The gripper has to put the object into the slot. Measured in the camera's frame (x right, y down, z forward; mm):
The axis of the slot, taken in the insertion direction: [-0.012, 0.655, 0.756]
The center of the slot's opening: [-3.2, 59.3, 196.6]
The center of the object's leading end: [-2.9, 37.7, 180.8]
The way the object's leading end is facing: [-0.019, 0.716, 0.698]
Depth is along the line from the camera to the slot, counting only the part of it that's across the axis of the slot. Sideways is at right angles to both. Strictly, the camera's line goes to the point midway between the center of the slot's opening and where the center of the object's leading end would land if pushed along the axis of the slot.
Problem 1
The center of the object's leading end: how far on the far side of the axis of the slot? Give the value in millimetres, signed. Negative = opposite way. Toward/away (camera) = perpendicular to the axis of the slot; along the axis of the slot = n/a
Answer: 6.0
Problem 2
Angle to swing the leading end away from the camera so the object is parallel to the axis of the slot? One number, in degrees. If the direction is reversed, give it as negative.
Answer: 5
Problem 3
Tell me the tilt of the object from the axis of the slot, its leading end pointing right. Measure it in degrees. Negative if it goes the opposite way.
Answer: 0
